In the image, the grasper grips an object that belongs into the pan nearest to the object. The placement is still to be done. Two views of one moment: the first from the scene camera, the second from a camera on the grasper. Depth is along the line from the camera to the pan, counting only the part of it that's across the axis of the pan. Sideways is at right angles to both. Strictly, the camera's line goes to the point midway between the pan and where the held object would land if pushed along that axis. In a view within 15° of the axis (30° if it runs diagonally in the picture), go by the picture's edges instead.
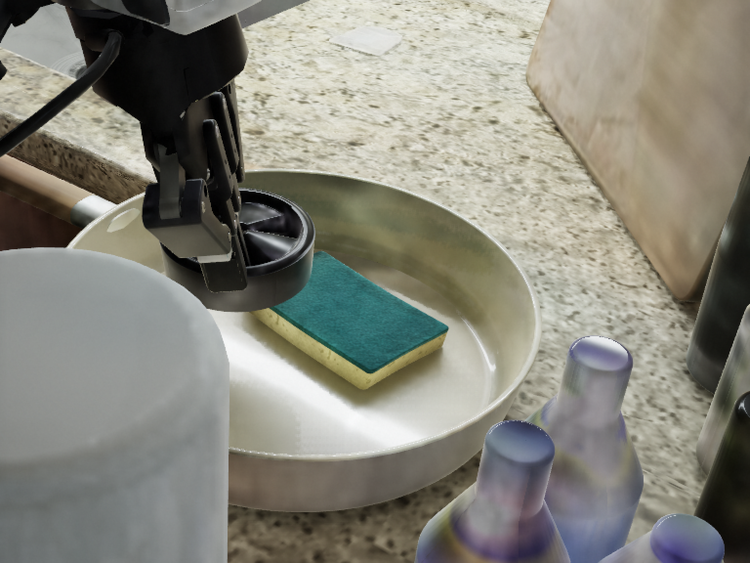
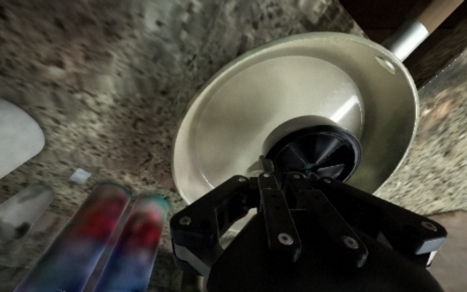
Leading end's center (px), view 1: (238, 266)
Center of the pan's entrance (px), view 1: (299, 288)
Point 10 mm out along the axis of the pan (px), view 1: (300, 274)
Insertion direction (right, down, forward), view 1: [-0.09, 0.82, 0.57]
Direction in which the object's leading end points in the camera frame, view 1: [-0.06, 0.81, 0.59]
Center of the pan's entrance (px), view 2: (290, 171)
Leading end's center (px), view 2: (301, 152)
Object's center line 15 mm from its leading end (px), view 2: (307, 160)
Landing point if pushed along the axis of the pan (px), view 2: (297, 146)
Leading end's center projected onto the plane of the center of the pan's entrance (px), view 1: (237, 281)
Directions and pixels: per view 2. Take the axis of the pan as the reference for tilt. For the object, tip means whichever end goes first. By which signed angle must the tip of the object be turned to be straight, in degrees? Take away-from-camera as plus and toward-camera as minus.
-2°
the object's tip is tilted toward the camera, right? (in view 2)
no
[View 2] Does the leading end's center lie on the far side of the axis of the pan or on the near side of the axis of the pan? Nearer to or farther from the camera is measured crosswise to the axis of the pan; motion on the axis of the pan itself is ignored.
Near side
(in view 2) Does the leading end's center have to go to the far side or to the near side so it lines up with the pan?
Far side
